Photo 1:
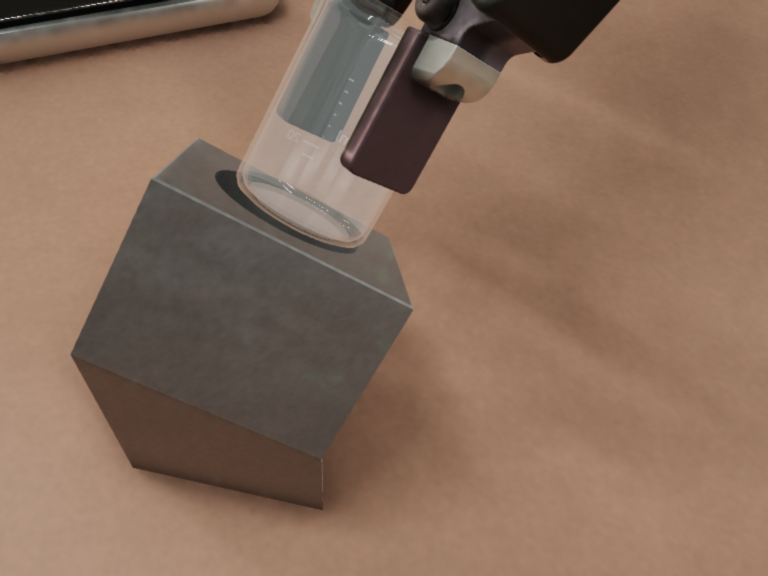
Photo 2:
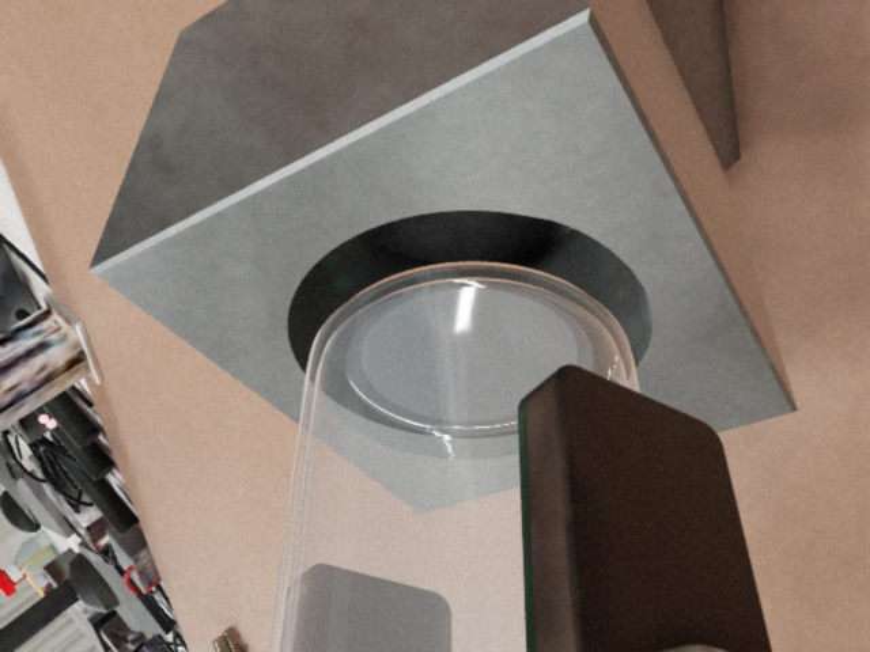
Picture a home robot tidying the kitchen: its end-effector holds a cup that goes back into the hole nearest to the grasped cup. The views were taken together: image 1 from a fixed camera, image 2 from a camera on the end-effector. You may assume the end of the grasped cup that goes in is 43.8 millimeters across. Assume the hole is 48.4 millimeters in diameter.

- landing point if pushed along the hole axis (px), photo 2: (468, 357)
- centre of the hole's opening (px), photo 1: (289, 210)
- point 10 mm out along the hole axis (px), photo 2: (469, 404)
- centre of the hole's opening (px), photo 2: (468, 342)
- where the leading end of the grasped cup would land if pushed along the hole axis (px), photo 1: (296, 216)
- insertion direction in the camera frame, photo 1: [-0.49, 0.83, 0.27]
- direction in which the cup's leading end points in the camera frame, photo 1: [-0.50, 0.83, 0.25]
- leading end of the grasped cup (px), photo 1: (297, 215)
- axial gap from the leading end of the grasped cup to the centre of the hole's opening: 0.03 cm
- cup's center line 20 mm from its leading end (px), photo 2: (472, 488)
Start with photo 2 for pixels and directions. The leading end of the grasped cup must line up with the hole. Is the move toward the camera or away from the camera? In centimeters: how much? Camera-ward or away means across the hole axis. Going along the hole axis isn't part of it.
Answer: 0.32 cm toward
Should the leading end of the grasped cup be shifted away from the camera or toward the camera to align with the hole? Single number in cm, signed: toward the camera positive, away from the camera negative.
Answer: 0.32
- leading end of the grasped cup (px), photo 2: (468, 358)
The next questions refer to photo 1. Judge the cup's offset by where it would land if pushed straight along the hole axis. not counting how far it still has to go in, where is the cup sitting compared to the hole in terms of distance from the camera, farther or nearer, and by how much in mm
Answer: nearer, 1.4 mm
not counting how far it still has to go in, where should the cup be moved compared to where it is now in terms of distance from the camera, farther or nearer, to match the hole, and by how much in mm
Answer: farther, 1.4 mm
